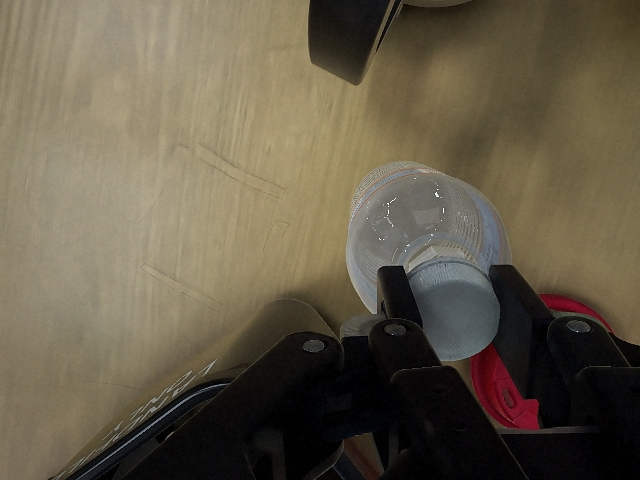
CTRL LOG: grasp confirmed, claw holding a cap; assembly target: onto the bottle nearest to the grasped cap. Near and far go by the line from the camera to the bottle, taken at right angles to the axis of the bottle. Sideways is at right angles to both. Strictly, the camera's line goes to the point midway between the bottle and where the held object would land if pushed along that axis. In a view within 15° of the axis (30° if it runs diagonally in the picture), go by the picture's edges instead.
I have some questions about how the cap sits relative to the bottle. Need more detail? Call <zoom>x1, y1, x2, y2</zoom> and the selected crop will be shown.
<zoom>360, 200, 520, 360</zoom>
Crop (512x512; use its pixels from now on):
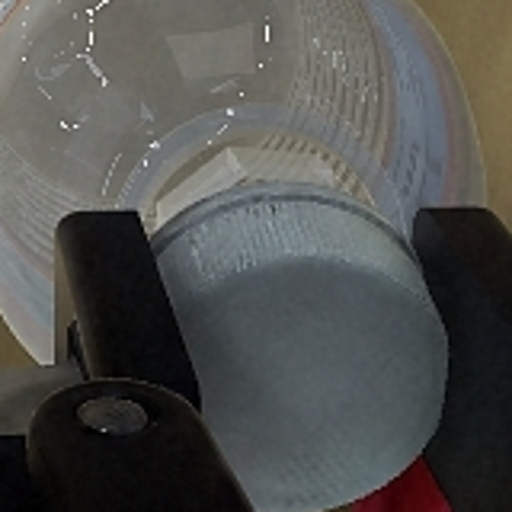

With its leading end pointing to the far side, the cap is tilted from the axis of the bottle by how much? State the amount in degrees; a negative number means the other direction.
-15

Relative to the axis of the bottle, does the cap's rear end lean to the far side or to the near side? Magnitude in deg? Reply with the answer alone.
15° to the far side

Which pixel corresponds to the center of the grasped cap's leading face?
(268, 318)

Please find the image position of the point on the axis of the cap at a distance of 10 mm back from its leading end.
(289, 377)

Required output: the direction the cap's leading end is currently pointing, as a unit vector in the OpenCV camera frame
[0.01, -0.43, 0.90]

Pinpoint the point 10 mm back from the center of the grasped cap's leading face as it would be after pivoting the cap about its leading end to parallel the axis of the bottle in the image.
(285, 350)

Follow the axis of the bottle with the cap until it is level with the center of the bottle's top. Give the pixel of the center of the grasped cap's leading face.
(251, 285)
